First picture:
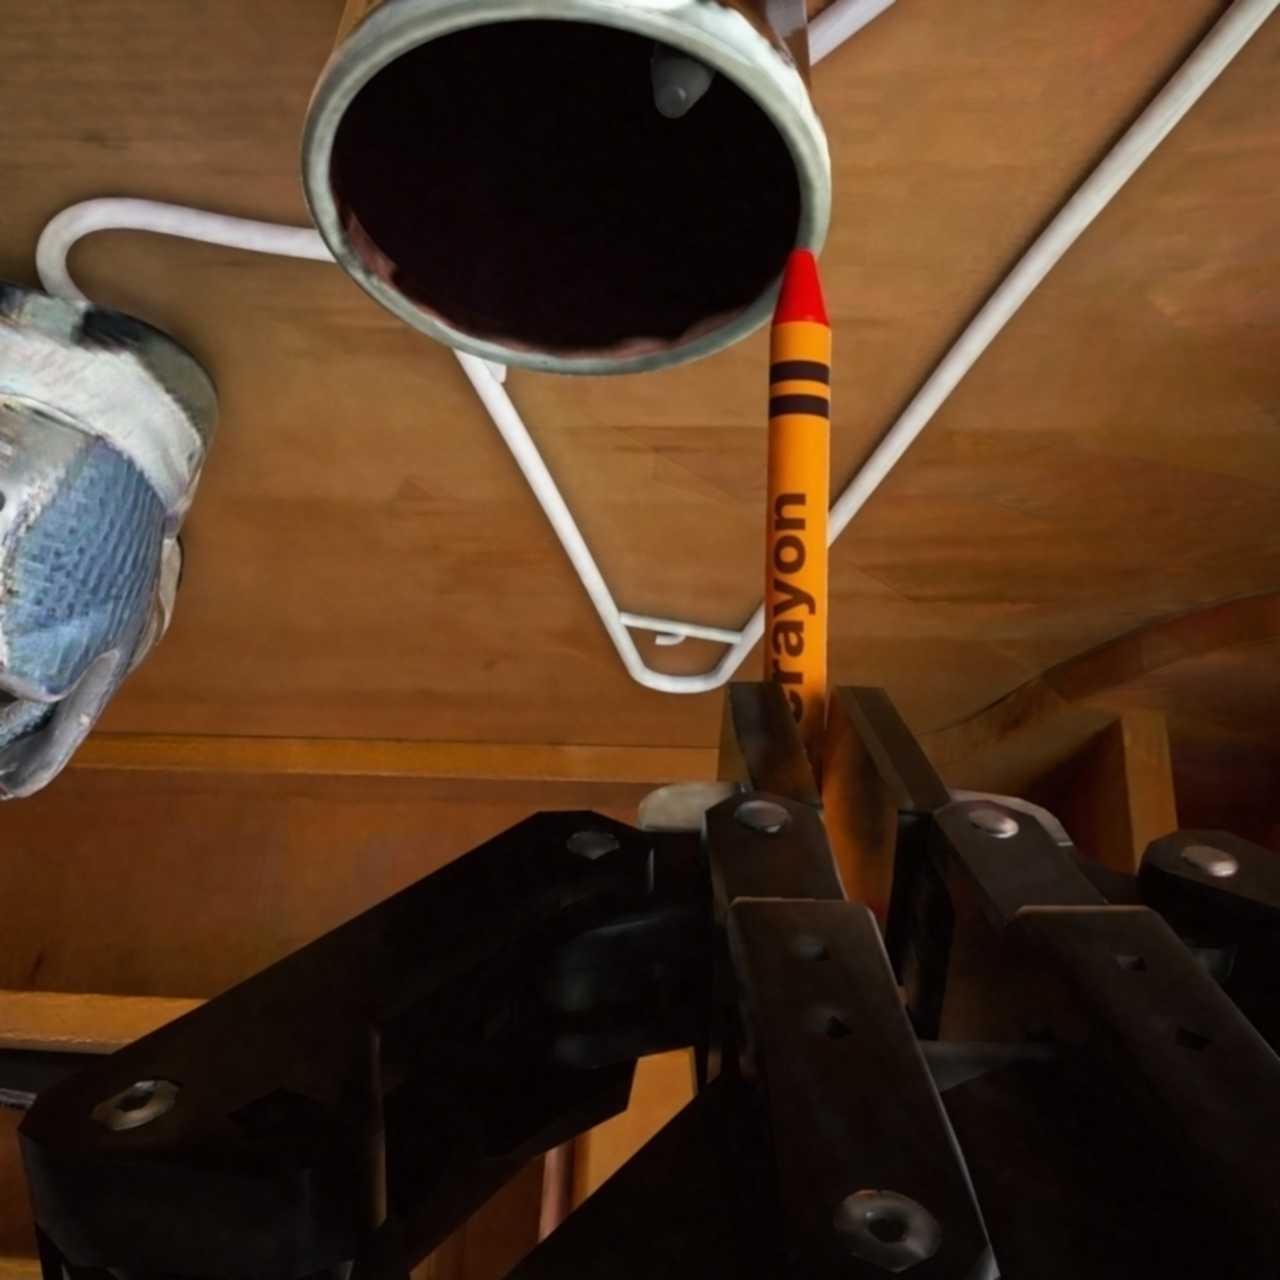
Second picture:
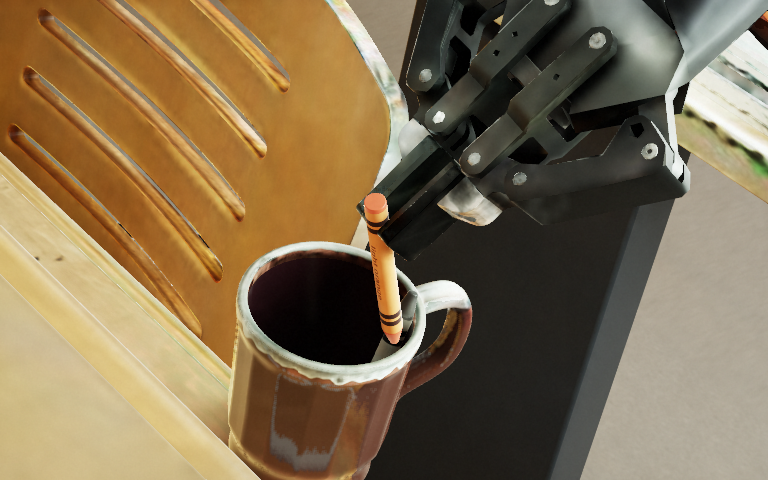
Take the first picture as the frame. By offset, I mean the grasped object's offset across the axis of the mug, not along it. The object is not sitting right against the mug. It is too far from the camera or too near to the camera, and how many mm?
Too near to the camera, by 3.8 mm.

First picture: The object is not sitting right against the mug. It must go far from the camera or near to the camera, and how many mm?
Far from the camera, by 3.8 mm.

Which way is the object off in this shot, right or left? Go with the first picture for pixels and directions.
It's off to the right.

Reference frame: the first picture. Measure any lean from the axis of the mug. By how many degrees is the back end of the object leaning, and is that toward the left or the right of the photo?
1.6°, toward the right.

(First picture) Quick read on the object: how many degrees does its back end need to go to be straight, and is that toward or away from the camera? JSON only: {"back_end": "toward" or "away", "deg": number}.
{"back_end": "toward", "deg": 19.3}

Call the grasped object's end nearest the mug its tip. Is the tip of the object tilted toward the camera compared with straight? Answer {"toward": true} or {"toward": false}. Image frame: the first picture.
{"toward": true}

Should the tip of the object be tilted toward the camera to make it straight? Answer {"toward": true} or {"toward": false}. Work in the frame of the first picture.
{"toward": false}
